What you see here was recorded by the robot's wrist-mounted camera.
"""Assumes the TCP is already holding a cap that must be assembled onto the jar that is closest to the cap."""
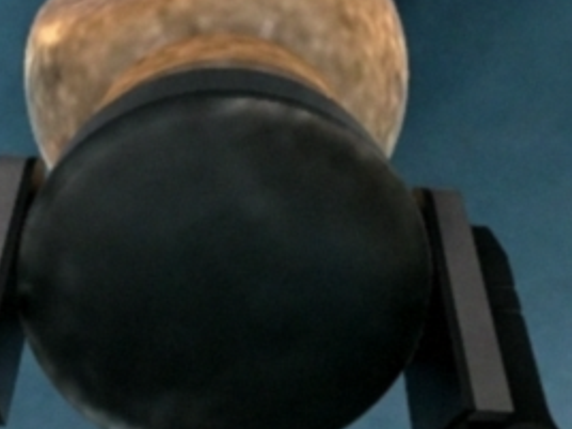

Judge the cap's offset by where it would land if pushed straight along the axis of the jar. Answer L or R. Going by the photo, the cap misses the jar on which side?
L
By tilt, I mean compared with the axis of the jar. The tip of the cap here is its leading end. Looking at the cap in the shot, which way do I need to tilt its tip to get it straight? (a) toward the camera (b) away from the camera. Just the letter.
a
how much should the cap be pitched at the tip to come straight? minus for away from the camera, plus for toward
+10°
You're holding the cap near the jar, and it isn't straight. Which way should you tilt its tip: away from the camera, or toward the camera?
toward
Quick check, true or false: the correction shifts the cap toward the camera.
True
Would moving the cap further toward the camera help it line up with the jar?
Yes
